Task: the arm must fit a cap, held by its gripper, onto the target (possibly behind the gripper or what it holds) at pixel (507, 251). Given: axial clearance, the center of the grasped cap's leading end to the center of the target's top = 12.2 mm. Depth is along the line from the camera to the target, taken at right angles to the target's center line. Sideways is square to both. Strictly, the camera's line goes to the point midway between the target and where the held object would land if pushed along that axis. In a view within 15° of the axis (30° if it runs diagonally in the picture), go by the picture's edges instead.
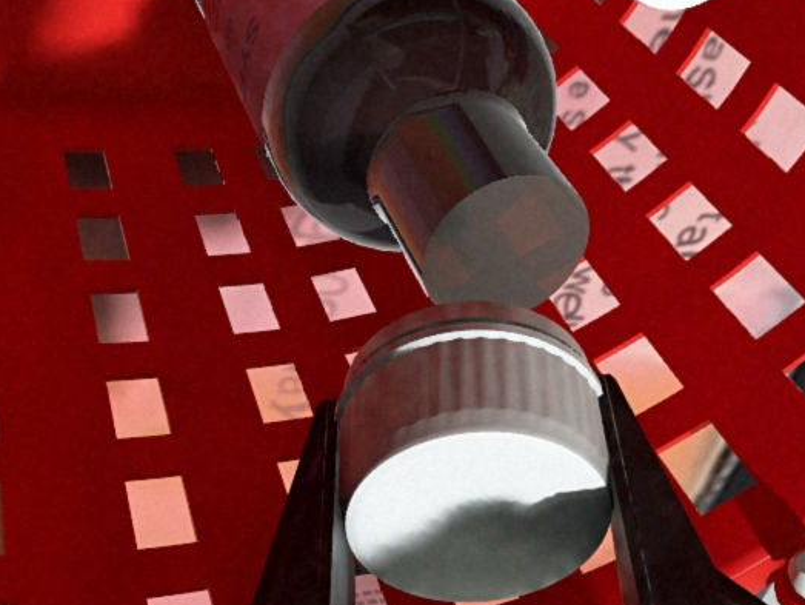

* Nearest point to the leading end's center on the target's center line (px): (549, 314)
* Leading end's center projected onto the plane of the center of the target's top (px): (431, 325)
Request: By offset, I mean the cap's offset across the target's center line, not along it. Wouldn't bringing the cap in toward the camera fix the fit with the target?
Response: Yes
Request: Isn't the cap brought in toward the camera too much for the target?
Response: No
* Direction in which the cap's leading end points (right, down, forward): [-0.06, -0.62, 0.78]
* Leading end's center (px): (468, 391)
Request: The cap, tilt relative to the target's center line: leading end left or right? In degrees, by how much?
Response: 17 deg right
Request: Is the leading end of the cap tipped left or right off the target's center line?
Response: Right
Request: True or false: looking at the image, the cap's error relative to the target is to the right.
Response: False
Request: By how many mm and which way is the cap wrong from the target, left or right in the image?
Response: 12 mm left
